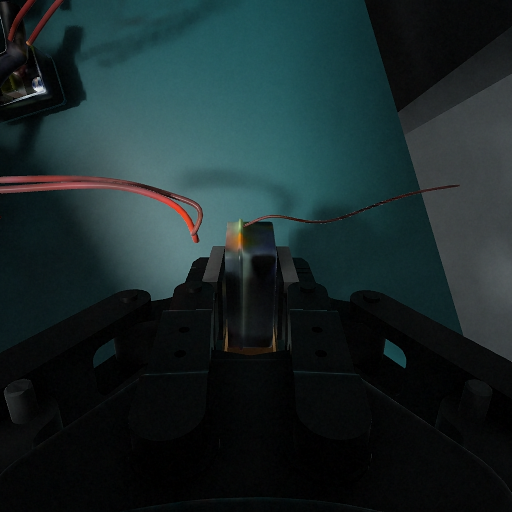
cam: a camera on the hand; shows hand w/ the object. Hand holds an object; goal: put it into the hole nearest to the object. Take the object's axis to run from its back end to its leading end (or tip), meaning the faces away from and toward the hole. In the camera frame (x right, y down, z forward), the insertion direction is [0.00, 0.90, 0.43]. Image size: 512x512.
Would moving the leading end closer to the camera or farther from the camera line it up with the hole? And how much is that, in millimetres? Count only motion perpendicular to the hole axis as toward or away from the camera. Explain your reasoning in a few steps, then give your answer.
Leading end at (249, 330), hole at (250, 339)
Gap along the axis ≈ 5.3 mm
Pushed straight in, it lands at (249, 340)
Its miss has a component of 0.4 px closer to the camera
Scale that way ≈ 1.45 px/mm
Offset = 0.4 / 1.45 = 0.3 mm
Answer: 0.3 mm farther
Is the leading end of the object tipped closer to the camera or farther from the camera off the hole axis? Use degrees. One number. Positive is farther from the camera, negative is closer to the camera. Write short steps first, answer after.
If it were straight, the object would be seen about 53° from end-on
It's seen about 46° from end-on
Its back end leans 53 - 46 = 7° closer to the camera, so its leading end points farther from the camera
Answer: 7
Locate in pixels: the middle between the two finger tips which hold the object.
(250, 274)
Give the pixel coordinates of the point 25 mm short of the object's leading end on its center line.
(249, 283)
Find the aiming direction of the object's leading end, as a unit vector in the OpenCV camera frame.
[-0.01, 0.83, 0.55]
